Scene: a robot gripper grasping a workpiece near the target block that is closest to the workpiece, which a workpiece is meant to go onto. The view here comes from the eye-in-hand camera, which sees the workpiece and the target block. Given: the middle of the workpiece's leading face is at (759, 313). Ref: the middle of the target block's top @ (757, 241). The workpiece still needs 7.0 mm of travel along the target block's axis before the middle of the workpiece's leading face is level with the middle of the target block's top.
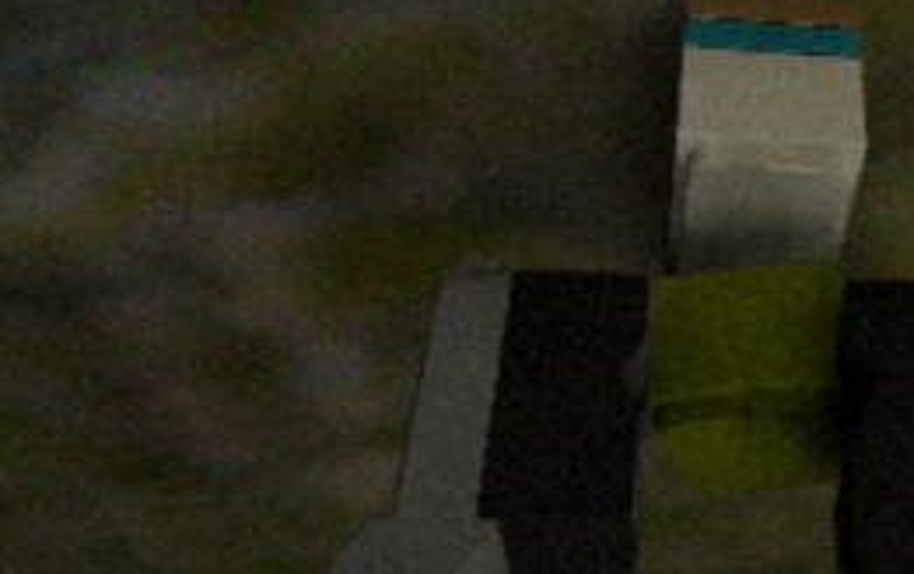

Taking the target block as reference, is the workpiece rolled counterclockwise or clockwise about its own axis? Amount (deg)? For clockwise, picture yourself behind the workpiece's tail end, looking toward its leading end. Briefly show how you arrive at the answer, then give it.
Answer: Across its leading end, its midline runs from (668, 324) to (852, 302)
Matched to the target block, that would run from (664, 309) to (853, 318)
So it's rolled about 20° counterclockwise
So: Counterclockwise, 20 degrees
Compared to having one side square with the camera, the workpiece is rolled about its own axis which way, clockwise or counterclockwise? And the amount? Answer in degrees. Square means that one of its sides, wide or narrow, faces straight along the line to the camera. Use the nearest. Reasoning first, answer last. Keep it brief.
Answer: Across its leading end, its midline runs from (668, 324) to (852, 302)
Square to the camera, that would run from (664, 313) to (854, 314)
So it's rolled about 14° counterclockwise
So: Counterclockwise, 14 degrees
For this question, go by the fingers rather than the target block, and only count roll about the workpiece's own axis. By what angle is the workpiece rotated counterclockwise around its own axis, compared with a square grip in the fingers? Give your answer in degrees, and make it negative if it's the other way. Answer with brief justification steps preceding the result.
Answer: Across its leading end, its midline runs from (668, 324) to (852, 302)
Square in the fingers, that would run from (664, 310) to (853, 316)
So it's rolled about 17° counterclockwise
So: +17
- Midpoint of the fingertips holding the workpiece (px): (745, 293)
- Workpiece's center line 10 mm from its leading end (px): (759, 436)
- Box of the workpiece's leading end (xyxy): [639, 255, 869, 365]
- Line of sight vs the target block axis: 58 degrees
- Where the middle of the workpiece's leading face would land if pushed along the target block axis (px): (759, 240)
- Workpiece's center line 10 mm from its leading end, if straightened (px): (758, 434)
